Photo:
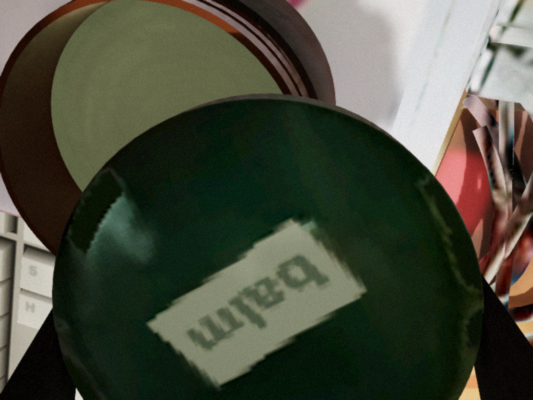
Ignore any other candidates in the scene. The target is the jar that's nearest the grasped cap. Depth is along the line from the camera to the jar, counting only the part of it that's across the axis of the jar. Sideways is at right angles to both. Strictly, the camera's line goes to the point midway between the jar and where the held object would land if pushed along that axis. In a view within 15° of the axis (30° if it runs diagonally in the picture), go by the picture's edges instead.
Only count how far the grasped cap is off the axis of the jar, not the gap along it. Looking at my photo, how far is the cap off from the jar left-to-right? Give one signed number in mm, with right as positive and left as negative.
+36 mm
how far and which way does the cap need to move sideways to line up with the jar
36 mm left
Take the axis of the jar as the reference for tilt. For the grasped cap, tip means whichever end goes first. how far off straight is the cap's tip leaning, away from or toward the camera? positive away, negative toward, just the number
+13°
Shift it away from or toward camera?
Toward
